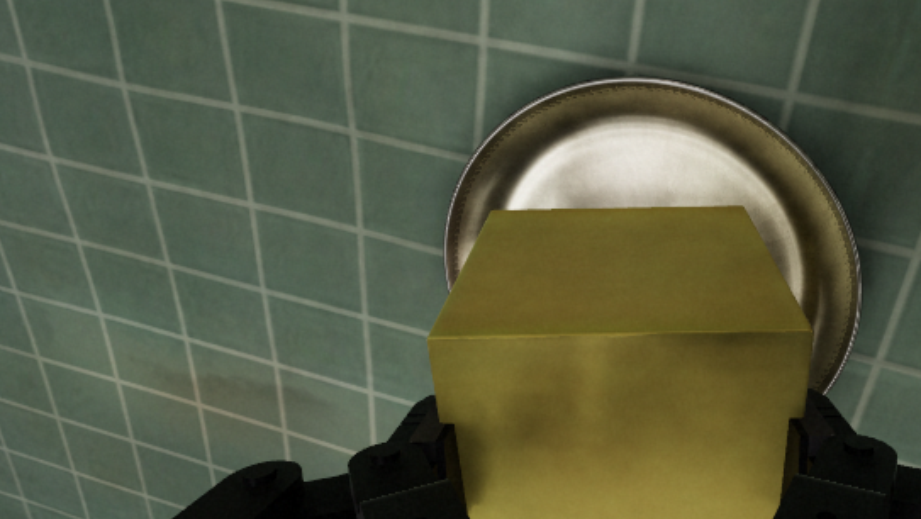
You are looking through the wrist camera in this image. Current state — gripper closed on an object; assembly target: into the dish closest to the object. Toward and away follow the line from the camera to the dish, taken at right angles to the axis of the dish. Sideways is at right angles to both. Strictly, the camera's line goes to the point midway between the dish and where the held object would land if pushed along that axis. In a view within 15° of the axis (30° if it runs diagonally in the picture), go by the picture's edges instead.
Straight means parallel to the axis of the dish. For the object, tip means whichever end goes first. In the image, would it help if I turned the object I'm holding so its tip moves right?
Yes
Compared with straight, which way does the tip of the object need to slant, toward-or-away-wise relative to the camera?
Toward the camera
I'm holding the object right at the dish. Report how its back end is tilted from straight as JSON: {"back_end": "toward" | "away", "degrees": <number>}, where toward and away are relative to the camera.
{"back_end": "toward", "degrees": 6}
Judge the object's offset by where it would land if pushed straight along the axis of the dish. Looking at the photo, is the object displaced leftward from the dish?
Yes
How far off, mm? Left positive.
1 mm
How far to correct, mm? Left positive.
-1 mm
